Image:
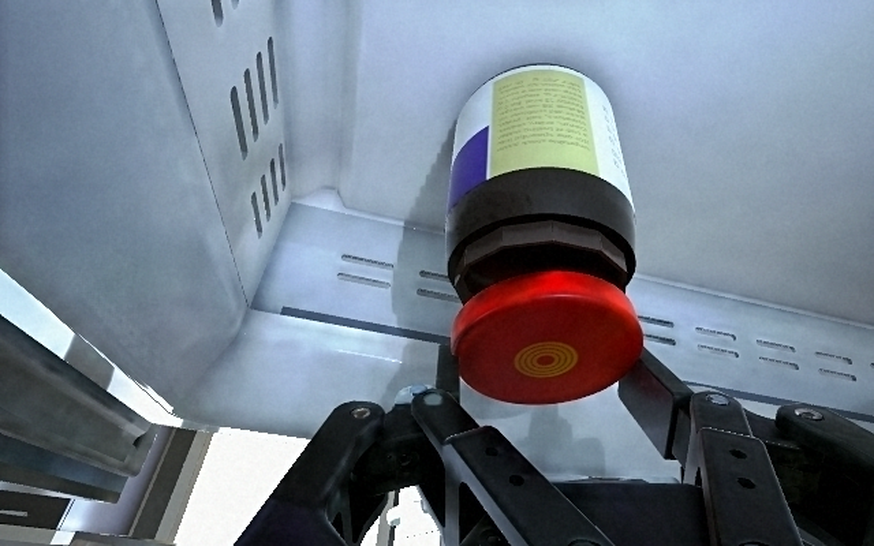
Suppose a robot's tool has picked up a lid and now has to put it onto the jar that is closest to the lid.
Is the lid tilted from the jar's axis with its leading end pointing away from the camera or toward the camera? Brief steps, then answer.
If it were straight, the lid would be seen about 64° from end-on
It's seen about 53° from end-on
Its tail end leans 64 - 53 = 11° toward the camera, so its leading end points away from the camera
Final answer: away

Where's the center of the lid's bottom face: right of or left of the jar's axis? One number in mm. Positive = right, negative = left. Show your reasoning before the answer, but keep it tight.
Leading end at [540, 334], jar at [538, 293]
Gap along the axis ≈ 8.8 mm
Pushed straight on, it lands at [539, 312]
Its miss has a component of 1.0 px right
Scale that way ≈ 2.89 px/mm
Offset = 1.0 / 2.89 = 0.3 mm
Final answer: 0.3

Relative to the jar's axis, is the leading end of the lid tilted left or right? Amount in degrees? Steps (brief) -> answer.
Leading end at [540, 334]
10 mm back along its center line: [545, 358]
If it were straight, that would be at [541, 360]
The difference has a component of 3.5 px right
At about 3.01 px/mm, that's 3.5 / 3.01 = 1.2 mm
Its tail end leans asin(1.2 / 10) = 7° that way, so its leading end points left
Final answer: left, 7 degrees

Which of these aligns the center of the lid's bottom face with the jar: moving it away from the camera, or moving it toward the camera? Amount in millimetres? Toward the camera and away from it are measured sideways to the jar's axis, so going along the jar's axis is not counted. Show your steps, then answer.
Leading end at [540, 334], jar at [538, 293]
Gap along the axis ≈ 8.8 mm
Pushed straight on, it lands at [539, 312]
Its miss has a component of 19.6 px away from the camera
Scale that way ≈ 1.43 px/mm
Offset = 19.6 / 1.43 = 13.7 mm
Final answer: toward, 13.7 mm
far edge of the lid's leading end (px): [544, 381]
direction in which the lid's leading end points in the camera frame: [0.02, -0.70, 0.72]
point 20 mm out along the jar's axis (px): [540, 346]
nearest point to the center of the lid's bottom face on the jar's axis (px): [538, 315]
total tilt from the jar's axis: 13 degrees
